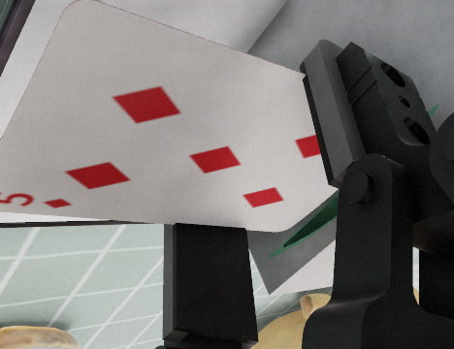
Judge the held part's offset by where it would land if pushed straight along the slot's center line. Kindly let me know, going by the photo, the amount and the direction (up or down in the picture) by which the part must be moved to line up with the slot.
Down, 4.4 mm

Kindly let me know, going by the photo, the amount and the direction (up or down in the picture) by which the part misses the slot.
Up, 4.4 mm

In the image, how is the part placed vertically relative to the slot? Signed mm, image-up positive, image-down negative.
+4.4 mm

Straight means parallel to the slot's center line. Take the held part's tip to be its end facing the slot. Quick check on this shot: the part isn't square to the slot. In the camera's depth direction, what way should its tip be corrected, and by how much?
Away from the camera, 3.6°

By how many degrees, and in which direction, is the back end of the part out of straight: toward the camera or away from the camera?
3.6°, away from the camera

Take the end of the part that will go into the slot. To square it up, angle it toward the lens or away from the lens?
Away from the lens

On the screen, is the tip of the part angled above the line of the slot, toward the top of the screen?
No

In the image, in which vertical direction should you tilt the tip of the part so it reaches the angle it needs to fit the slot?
Up

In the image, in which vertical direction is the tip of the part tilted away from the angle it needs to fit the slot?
Down
